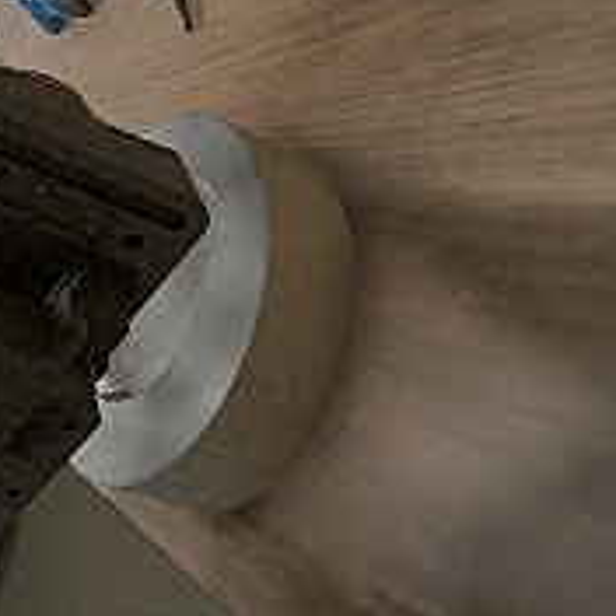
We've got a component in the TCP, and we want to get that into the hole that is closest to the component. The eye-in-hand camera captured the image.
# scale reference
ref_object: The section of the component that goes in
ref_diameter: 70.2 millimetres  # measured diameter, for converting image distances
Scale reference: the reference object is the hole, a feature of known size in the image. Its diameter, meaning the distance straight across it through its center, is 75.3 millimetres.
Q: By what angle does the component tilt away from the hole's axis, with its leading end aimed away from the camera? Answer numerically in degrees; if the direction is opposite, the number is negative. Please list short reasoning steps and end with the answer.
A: If it were straight, the component would be seen about 60° from end-on
It's seen about 70° from end-on
Its back end leans 70 - 60 = 10° farther from the camera, so its leading end points closer to the camera
Final answer: -10
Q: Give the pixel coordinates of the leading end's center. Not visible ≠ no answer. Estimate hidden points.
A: (151, 284)
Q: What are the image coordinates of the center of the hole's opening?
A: (132, 282)
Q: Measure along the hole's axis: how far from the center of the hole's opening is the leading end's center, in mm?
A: 7.4 mm
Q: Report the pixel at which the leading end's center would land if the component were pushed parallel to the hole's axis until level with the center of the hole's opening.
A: (172, 292)
